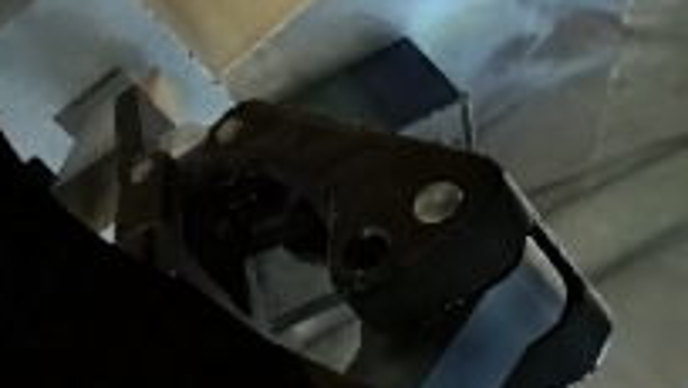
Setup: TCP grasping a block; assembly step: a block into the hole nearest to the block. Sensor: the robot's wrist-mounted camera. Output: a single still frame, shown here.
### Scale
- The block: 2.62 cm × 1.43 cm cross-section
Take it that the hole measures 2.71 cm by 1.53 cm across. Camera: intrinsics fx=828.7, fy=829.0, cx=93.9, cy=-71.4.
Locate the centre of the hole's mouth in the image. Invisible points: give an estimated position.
(99, 106)

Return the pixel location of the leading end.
(137, 106)

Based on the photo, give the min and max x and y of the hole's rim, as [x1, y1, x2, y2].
[51, 65, 146, 147]

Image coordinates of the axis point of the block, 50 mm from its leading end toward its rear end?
(119, 156)

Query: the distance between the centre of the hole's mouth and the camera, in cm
26.9 cm

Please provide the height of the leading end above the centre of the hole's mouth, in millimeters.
4 mm

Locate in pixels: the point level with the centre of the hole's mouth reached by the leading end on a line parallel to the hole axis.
(135, 99)

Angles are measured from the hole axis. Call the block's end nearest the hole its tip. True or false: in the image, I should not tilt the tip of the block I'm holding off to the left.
False

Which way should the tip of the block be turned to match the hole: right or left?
Left

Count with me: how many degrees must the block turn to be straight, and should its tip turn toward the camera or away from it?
22 degrees, toward the camera.

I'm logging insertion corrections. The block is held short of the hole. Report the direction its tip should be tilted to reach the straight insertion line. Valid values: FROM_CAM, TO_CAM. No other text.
TO_CAM

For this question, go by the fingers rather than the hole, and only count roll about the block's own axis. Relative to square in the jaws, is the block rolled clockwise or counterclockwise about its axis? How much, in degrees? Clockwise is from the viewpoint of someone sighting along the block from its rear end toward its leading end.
Clockwise, 1°
